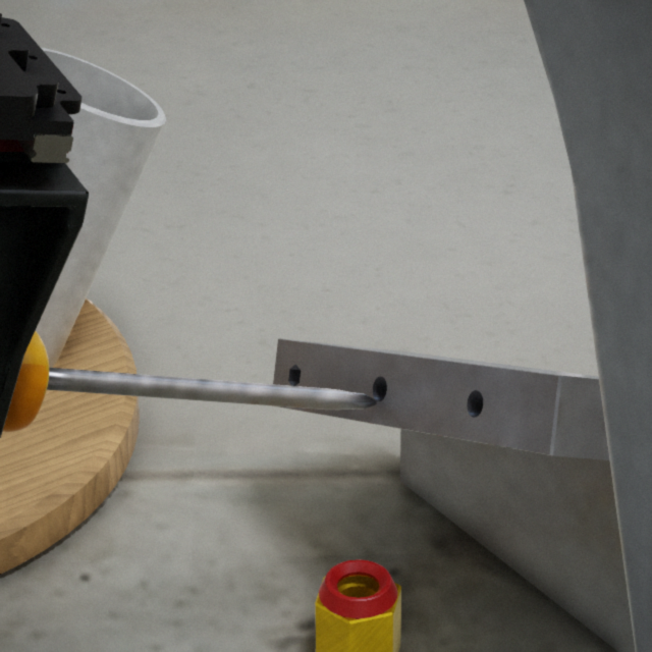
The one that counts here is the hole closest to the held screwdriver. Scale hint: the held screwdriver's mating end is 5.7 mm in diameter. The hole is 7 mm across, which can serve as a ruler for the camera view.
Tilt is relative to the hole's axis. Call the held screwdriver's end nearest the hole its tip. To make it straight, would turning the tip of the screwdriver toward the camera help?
No
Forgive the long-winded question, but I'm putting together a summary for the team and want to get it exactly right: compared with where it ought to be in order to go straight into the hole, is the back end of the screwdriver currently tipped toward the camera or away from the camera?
Away
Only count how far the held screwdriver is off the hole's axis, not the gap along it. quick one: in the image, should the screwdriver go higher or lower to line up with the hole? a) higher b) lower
a
